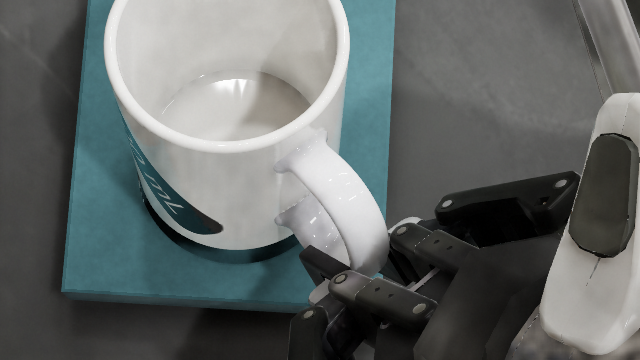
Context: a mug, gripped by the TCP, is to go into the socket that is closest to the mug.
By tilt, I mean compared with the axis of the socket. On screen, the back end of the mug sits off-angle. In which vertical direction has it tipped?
Up
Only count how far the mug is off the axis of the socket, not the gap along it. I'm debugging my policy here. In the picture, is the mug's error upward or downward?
Upward
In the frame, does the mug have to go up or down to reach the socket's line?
It has to go down in the frame.
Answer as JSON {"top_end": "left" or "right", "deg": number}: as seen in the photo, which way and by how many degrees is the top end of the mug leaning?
{"top_end": "left", "deg": 2}
